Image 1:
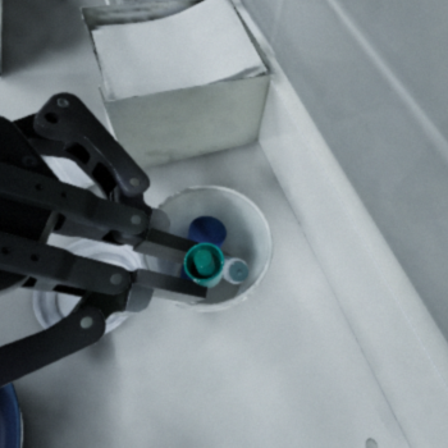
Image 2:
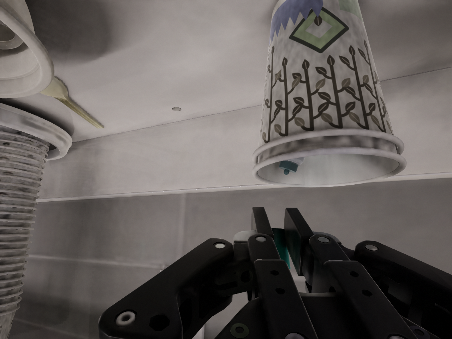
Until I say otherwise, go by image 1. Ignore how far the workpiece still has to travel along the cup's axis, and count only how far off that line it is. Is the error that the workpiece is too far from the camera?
No
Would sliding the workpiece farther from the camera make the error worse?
No
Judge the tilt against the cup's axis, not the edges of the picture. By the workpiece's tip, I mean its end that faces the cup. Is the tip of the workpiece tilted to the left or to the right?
The tip is tilted to the right.
